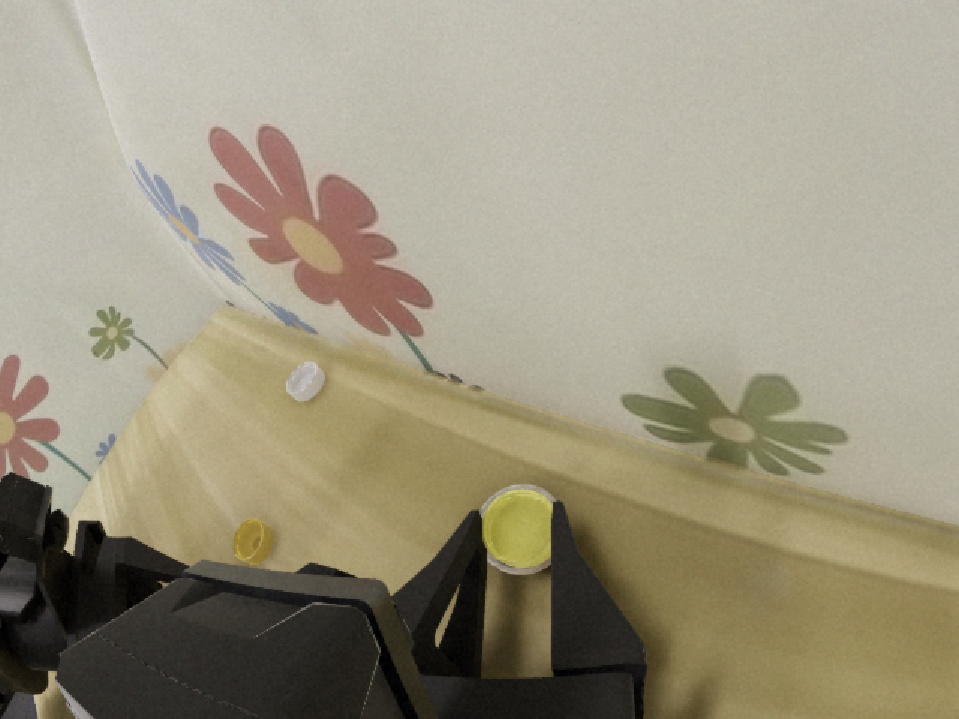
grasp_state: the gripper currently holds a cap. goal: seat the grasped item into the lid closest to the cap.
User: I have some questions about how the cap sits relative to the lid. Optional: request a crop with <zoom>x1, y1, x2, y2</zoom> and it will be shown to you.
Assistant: <zoom>420, 440, 600, 620</zoom>
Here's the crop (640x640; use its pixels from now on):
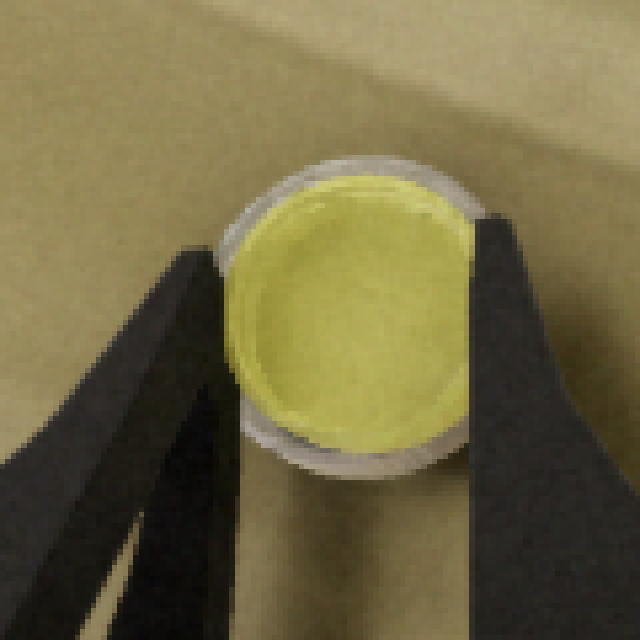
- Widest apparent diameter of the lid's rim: 312 px
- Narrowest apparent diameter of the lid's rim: 276 px
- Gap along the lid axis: 10.4 mm
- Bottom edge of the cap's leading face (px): (384, 455)
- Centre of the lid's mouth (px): (349, 305)
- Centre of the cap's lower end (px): (375, 326)
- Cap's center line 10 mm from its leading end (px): (357, 308)
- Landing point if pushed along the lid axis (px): (399, 351)
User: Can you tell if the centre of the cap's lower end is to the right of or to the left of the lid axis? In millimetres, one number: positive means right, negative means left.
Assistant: 5.9
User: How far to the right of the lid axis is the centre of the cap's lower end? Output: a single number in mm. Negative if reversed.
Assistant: 5.9
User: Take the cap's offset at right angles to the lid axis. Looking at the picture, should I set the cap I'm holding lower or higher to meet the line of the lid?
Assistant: higher
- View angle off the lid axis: 25°
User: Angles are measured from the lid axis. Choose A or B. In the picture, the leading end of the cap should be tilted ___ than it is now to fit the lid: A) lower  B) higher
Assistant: A
